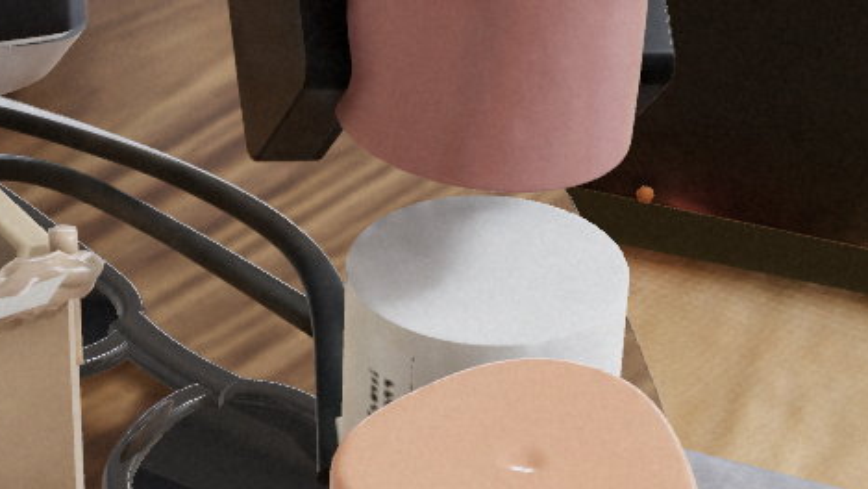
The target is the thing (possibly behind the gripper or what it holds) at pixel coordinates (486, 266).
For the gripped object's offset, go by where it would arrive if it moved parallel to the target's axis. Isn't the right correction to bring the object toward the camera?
Yes
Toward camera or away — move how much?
2.3 mm toward the camera.
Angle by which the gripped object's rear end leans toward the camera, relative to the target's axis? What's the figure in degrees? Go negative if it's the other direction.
-2
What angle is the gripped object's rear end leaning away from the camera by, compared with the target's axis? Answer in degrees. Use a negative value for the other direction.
2
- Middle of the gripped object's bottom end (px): (481, 121)
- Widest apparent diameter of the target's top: 284 px
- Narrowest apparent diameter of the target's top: 150 px
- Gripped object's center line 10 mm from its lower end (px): (497, 23)
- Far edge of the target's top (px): (490, 194)
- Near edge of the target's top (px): (482, 345)
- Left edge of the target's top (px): (344, 259)
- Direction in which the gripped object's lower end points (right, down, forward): [-0.08, 0.82, 0.57]
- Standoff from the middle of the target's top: 14.3 mm
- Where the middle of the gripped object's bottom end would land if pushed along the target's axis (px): (474, 253)
